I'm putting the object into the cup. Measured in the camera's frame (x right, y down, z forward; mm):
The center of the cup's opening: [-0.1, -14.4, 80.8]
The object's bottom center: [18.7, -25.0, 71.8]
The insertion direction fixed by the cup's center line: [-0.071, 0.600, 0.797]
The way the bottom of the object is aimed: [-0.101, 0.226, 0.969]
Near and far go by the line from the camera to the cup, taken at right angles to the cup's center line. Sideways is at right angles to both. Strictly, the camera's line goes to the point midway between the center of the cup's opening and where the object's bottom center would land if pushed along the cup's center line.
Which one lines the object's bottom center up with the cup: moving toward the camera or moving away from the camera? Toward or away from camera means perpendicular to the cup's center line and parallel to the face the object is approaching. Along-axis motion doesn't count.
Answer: toward

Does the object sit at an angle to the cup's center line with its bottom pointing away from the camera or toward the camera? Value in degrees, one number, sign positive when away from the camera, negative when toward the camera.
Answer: 22.9

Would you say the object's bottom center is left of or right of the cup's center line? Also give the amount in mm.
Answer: right, 16.8 mm

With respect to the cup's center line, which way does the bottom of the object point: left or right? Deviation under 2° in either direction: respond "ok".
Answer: left
